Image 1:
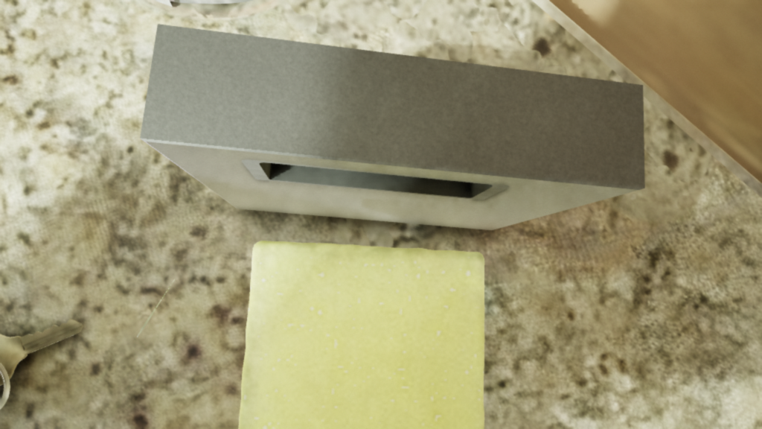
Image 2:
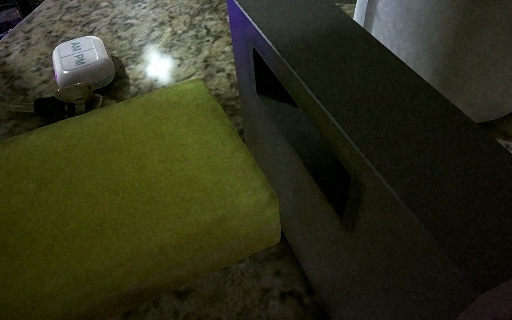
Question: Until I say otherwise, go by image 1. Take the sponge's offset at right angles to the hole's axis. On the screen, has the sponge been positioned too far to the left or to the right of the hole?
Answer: It has been positioned too far to the left.
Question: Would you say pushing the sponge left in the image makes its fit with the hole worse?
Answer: Yes
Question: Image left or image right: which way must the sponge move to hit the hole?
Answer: Image right
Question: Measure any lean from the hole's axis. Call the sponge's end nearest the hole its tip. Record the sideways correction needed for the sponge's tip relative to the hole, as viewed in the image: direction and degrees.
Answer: Right, 2°
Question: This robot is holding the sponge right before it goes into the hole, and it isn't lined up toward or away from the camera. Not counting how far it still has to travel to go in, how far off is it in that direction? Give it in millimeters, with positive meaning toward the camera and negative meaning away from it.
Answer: -1.8 mm
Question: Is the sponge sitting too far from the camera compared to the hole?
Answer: Yes
